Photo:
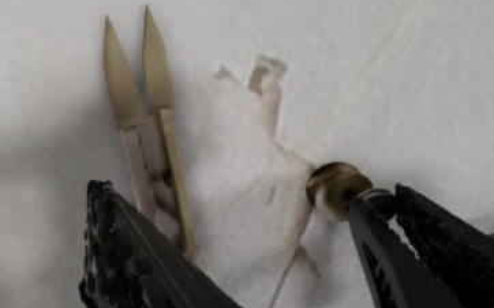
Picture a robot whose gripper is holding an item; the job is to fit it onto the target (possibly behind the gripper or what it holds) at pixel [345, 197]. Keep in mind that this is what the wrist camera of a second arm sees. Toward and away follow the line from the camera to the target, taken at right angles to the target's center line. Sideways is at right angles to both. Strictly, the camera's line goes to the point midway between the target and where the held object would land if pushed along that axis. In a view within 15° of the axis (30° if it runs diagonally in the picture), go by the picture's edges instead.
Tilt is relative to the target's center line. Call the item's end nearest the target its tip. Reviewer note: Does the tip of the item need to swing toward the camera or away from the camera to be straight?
The tip needs to swing 9° away from the camera.

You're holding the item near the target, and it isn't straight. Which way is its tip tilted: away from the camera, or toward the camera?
toward

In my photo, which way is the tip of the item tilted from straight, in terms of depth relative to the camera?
Toward the camera

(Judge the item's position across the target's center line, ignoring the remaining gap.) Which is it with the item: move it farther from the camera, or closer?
Move it closer to the camera, 6 mm.

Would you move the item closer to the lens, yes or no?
Yes

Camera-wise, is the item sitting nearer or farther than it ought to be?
farther

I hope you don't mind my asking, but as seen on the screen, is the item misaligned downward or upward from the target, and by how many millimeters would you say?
Upward, 5 mm

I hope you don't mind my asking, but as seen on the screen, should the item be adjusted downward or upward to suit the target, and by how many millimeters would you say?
Downward, 5 mm

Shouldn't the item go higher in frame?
No

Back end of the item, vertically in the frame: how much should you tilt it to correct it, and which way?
5°, up
